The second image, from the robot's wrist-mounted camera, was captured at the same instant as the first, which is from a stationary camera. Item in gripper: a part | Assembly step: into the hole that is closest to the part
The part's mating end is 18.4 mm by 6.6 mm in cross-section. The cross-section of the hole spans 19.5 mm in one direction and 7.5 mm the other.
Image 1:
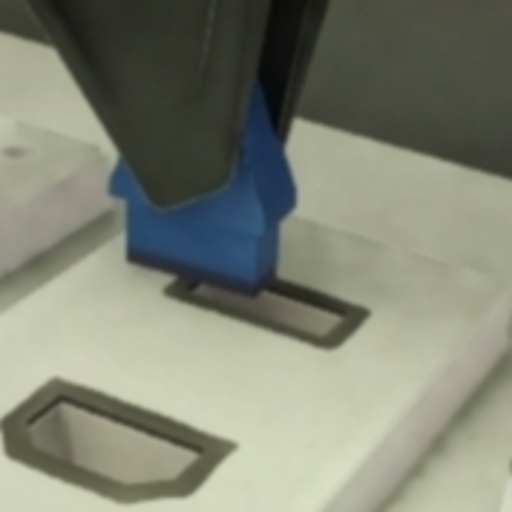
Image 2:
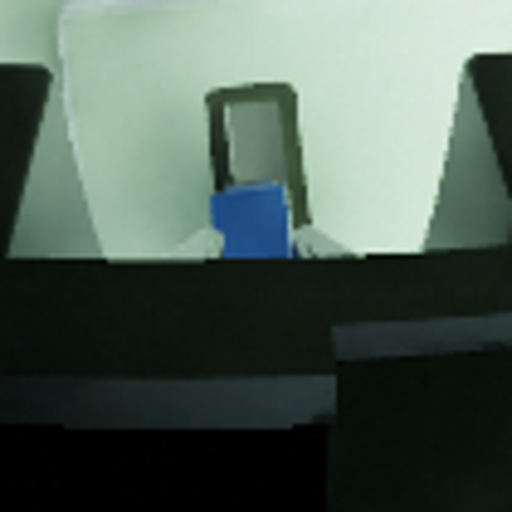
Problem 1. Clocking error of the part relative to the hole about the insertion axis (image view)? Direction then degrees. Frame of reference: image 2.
CCW 3 deg

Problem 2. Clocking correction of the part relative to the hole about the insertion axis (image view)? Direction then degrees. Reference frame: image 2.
CW 3 deg

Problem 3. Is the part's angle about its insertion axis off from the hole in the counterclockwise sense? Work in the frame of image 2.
Yes.

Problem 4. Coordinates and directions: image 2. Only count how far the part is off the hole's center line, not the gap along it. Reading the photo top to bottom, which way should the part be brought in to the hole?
Toward the top

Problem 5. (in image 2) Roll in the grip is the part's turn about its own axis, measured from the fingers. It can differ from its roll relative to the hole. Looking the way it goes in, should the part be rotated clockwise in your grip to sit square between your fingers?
Yes
